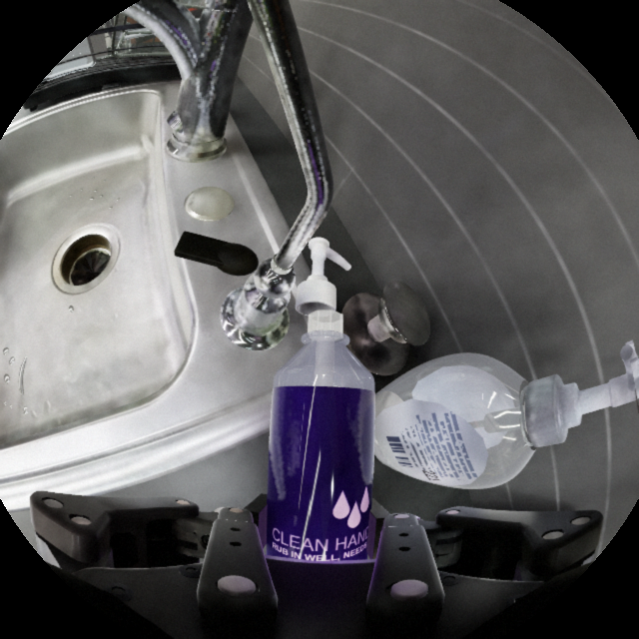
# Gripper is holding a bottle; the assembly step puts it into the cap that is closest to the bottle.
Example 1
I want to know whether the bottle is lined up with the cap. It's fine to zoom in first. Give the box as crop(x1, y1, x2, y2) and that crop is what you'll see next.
crop(180, 210, 420, 450)
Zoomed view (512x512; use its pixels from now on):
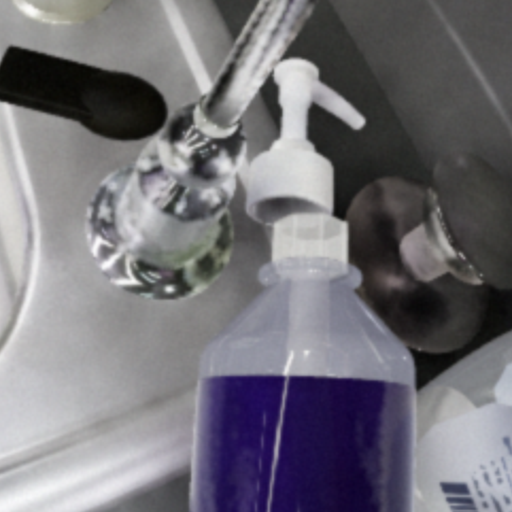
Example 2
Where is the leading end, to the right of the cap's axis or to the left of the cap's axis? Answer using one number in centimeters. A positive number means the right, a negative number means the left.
+0.61
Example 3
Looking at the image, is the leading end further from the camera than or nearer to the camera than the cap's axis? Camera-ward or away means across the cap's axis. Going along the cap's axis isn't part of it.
nearer
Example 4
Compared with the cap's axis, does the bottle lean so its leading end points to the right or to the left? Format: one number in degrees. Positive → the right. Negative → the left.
-1
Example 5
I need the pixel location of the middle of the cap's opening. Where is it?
(288, 213)
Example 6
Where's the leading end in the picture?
(311, 228)
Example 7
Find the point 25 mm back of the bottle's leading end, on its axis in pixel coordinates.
(308, 330)
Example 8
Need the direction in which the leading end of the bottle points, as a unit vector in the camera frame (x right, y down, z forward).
[0.04, -0.92, 0.39]
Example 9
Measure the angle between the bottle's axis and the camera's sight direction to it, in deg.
67
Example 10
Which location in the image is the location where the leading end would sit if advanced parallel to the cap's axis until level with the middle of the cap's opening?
(313, 186)
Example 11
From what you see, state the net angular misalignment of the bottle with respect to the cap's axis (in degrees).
1
